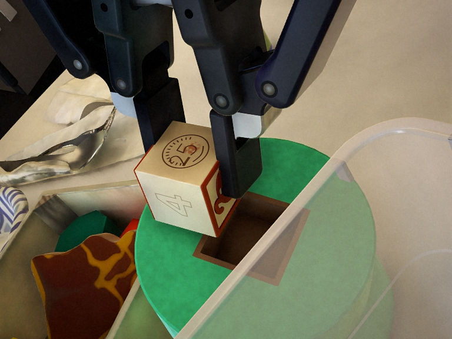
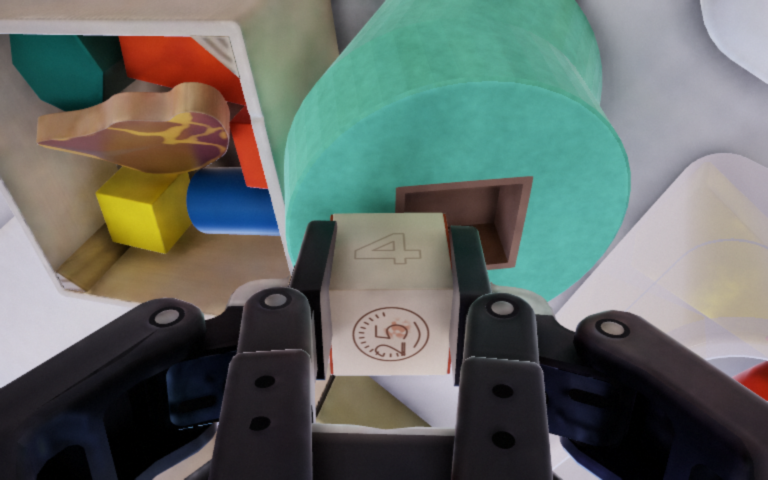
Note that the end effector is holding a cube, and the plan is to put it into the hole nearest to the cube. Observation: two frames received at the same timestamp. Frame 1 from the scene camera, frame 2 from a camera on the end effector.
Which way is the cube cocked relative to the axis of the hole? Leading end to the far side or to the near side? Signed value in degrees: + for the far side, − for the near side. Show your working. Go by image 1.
Leading end at (202, 202)
20 mm back along its center line: (190, 168)
If it were straight, that would be at (192, 175)
The difference has a component of 7.3 px to the far side
At about 2.13 px/mm, that's 7.3 / 2.13 = 3.4 mm
Its tail end leans asin(3.4 / 20) = 10° that way, so its leading end points to the near side
Final answer: -10
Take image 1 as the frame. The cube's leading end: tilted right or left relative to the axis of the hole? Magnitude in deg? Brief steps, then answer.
Leading end at (202, 202)
20 mm back along its center line: (190, 168)
If it were straight, that would be at (192, 175)
The difference has a component of 0.4 px left
At about 2.65 px/mm, that's 0.4 / 2.65 = 0.2 mm
Its tail end leans asin(0.2 / 20) = 1° that way, so its leading end points right
Final answer: 1° right
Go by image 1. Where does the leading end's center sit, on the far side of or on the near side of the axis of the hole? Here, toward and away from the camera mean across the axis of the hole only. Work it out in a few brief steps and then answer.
Image 1: leading end at (202, 202), hole at (251, 232)
Image 2: leading end at (387, 255), hole at (459, 230)
Let g be the gap along the axis, d the offset away from image 1's camera, and s the offset to the right in image 1
s ≈ -15.9 mm
In image 1 it looks 16.2 mm out along the axis: 0.48 g + 0.87 d + 0.06 s = 16.2
In image 2 it looks 1.3 mm out along the axis: 0.71 g - 0.65 d - 0.27 s = 1.3
Solving: g = 9.2 mm, d = 14.6 mm
Final answer: far side
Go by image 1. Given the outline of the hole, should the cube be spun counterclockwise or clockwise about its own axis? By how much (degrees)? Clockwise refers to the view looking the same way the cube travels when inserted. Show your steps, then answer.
Across its leading end, its midline runs from (171, 194) to (234, 211)
Matched to the hole, that would run from (171, 194) to (234, 210)
So it's rolled about 0°
Final answer: 0°
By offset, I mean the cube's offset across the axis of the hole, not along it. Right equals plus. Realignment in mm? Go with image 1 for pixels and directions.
15.9 mm
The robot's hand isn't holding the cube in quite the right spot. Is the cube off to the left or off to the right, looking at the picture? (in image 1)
It's off to the left.
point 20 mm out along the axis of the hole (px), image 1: (246, 207)
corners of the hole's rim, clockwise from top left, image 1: (231, 190), (303, 213), (274, 279), (199, 252)
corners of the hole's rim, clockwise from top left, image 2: (404, 193), (523, 183), (508, 262), (402, 272)
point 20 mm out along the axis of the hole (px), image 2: (475, 282)
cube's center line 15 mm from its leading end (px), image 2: (388, 293)
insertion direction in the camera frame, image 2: [-0.12, -0.70, 0.71]
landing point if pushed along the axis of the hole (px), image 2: (383, 232)
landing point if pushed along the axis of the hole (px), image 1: (205, 213)
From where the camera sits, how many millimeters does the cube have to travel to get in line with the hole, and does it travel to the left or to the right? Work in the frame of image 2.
20.9 mm, to the right
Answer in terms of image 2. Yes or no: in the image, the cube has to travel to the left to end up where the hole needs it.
No
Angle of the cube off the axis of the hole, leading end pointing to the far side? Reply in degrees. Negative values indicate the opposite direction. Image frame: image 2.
9
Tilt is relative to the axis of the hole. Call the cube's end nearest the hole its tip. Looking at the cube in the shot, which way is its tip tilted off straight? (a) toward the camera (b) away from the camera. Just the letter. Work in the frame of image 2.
b
